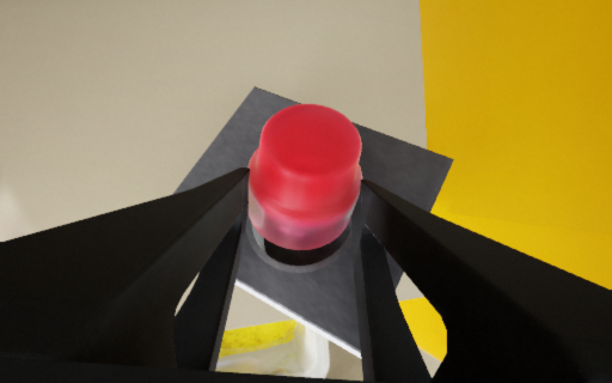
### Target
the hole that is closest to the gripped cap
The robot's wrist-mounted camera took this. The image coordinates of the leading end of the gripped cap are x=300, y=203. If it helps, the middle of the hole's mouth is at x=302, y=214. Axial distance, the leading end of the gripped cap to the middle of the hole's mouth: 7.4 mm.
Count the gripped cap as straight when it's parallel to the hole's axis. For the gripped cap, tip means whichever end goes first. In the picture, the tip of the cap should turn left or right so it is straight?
right

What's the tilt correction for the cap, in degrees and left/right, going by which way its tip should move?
16° right

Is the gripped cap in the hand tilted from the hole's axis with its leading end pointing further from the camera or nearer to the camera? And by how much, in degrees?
nearer, 8°

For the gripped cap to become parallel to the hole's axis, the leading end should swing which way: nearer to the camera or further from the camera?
further
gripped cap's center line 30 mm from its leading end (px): x=311, y=134
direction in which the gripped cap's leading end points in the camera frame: [-0.11, 0.62, 0.77]
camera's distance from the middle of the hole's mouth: 12.3 cm
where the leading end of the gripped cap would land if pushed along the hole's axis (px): x=302, y=212
